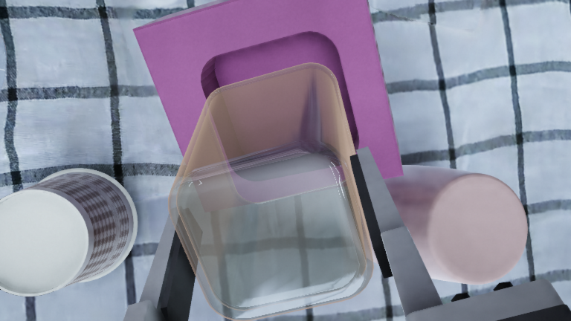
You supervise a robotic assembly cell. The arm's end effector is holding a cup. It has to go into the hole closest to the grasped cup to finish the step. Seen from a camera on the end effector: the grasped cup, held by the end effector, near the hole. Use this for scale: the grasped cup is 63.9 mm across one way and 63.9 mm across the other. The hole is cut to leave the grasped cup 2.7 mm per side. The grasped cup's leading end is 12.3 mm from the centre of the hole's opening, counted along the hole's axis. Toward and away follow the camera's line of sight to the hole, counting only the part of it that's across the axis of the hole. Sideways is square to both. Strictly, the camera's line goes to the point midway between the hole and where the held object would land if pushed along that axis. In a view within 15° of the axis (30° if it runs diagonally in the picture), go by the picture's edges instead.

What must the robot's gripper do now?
Swing the cup's back end 6° to the left and 4° further from the camera, pivoting on its leading end. Shift the cup 5.9 mm to the left and 7.1 mm nearer to the camera. Then guide it straight in.
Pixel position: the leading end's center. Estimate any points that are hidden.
[282, 138]
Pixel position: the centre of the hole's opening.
[280, 112]
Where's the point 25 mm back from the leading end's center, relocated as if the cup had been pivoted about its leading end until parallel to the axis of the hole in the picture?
[273, 159]
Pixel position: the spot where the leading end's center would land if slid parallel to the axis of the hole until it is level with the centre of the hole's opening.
[286, 129]
